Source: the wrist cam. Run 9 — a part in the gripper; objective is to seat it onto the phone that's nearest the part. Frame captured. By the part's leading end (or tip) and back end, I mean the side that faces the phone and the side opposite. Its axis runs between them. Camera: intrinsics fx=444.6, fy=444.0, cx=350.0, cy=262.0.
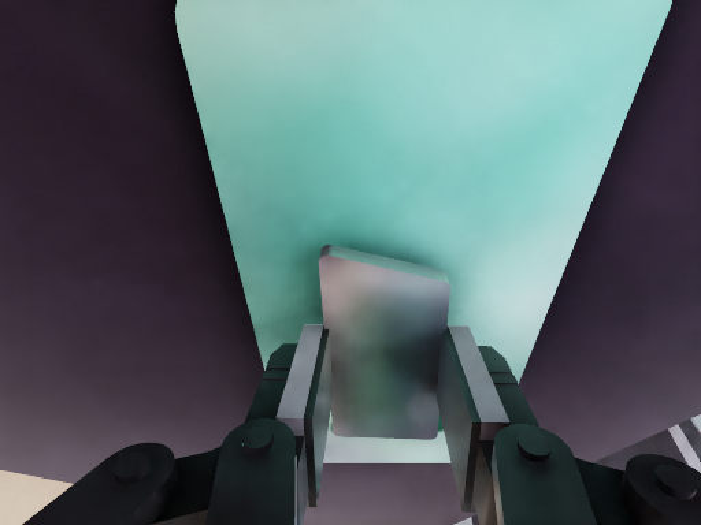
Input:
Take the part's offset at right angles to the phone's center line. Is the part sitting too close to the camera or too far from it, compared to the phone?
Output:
Too close

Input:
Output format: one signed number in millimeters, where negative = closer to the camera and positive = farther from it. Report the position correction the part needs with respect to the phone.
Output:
3.4

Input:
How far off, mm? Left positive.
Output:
4.0 mm

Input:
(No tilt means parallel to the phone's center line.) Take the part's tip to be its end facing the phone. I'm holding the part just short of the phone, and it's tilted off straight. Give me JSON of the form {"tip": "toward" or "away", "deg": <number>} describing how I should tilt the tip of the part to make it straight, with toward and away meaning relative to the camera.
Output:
{"tip": "toward", "deg": 14}

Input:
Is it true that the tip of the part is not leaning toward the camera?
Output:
Yes
